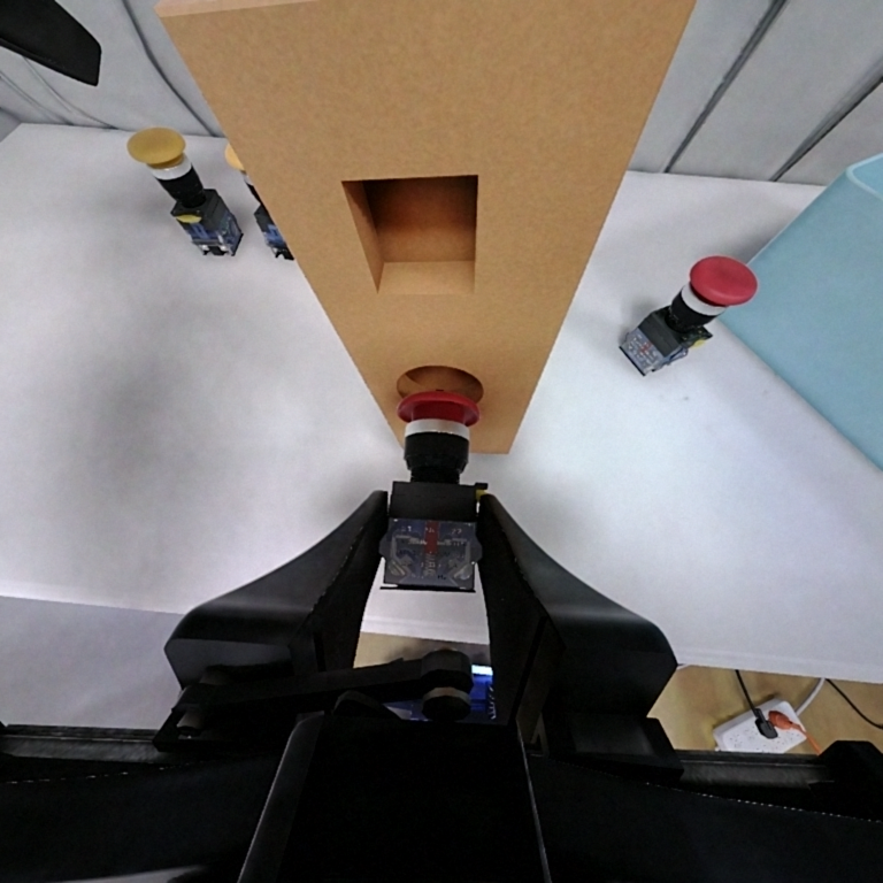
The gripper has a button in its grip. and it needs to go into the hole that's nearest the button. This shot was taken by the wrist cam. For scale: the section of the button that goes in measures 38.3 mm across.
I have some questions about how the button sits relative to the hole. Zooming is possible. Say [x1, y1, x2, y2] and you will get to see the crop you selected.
[260, 230, 630, 600]
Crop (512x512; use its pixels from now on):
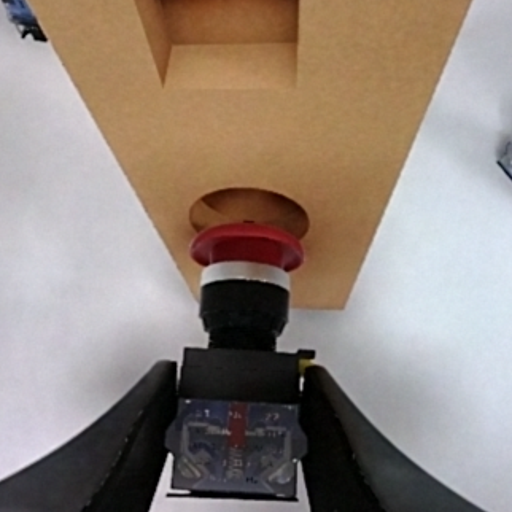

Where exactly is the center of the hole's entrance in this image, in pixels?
[249, 223]

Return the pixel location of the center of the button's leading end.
[247, 242]

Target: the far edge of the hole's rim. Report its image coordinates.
[246, 251]

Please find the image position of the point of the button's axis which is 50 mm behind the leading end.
[238, 395]

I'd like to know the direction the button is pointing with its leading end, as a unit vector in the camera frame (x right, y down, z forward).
[0.05, -0.96, 0.28]

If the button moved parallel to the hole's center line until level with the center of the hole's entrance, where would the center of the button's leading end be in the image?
[248, 231]

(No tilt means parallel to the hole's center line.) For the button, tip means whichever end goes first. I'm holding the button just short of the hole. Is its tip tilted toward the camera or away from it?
Toward the camera.

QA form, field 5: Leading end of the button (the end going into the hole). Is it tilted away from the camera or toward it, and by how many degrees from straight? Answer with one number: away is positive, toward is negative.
-5°

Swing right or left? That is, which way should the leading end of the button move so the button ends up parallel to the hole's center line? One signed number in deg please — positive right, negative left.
+1

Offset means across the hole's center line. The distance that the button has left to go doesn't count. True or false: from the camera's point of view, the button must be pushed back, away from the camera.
False

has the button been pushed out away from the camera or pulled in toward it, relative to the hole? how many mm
pushed out away from the camera, 5.2 mm
